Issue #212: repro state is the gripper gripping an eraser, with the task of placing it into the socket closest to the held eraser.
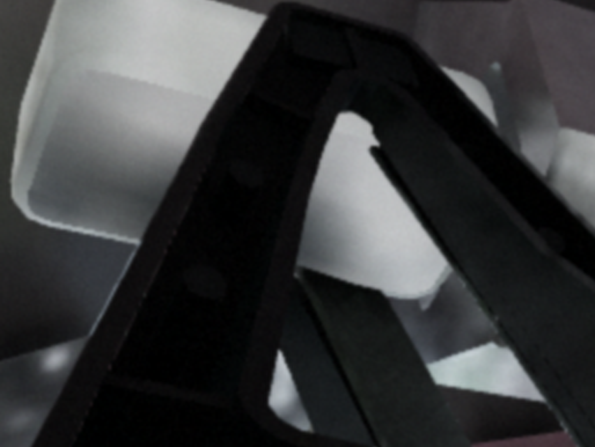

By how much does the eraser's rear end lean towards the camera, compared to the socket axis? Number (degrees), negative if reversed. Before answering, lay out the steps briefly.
If it were straight, the eraser would be seen about 66° from end-on
It's seen about 67° from end-on
Its rear end leans 67 - 66 = 1° away from the camera, so its leading end points towards the camera
Answer: -1
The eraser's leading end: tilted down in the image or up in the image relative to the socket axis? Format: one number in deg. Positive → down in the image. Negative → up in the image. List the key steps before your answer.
Leading end at (467, 196)
30 mm back along its center line: (174, 125)
If it were straight, that would be at (174, 127)
The difference has a component of 2.0 px up in the image
At about 10.94 px/mm, that's 2.0 / 10.94 = 0.2 mm
Its rear end leans asin(0.2 / 30) = 0° that way
Answer: 0
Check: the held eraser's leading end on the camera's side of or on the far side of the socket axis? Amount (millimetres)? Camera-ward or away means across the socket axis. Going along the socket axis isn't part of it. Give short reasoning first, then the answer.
Leading end at (467, 196), socket at (459, 186)
Gap along the axis ≈ 0.6 mm
Pushed straight in, it lands at (472, 197)
Its miss has a component of 15.7 px towards the camera
Scale that way ≈ 3.88 px/mm
Offset = 15.7 / 3.88 = 4.0 mm
Answer: Camera's side, 4.0 mm
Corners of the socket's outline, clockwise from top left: (496, 54), (524, 156), (421, 317), (404, 212)
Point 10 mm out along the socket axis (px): (370, 165)
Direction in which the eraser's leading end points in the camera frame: [0.87, 0.22, 0.45]
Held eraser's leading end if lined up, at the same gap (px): (453, 185)
